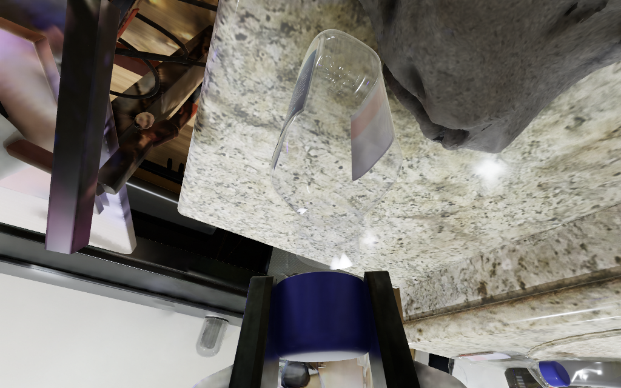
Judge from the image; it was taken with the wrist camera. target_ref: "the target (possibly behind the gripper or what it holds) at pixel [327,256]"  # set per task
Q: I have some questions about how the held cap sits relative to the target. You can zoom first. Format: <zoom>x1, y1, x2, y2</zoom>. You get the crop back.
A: <zoom>220, 188, 420, 388</zoom>
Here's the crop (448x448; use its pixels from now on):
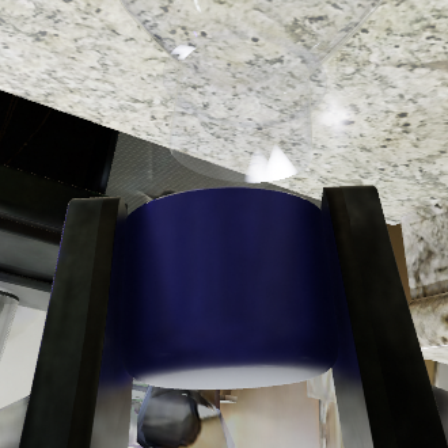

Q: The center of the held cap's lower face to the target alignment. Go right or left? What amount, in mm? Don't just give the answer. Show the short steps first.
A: Leading end at (223, 225), target at (239, 152)
Gap along the axis ≈ 13.8 mm
Pushed straight on, it lands at (229, 144)
Its miss has a component of 10.6 px left
Scale that way ≈ 5.73 px/mm
Offset = 10.6 / 5.73 = 1.8 mm
Final answer: 1.8 mm right

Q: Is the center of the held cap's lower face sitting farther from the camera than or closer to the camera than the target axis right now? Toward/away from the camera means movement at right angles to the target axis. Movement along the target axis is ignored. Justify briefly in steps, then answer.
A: Leading end at (223, 225), target at (239, 152)
Gap along the axis ≈ 13.8 mm
Pushed straight on, it lands at (229, 144)
Its miss has a component of 6.6 px closer to the camera
Scale that way ≈ 2.65 px/mm
Offset = 6.6 / 2.65 = 2.5 mm
Final answer: closer

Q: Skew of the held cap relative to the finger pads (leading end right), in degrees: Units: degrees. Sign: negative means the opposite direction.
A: -1

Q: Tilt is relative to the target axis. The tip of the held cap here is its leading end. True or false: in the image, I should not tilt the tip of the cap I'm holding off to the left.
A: True

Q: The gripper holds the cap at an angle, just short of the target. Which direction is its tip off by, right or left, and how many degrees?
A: Left, 8 degrees
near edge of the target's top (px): (242, 115)
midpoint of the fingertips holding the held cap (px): (224, 222)
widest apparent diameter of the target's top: 144 px
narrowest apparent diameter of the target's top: 66 px
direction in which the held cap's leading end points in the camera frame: [-0.03, -0.76, 0.65]
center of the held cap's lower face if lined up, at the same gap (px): (234, 232)
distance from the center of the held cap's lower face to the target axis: 3.1 mm
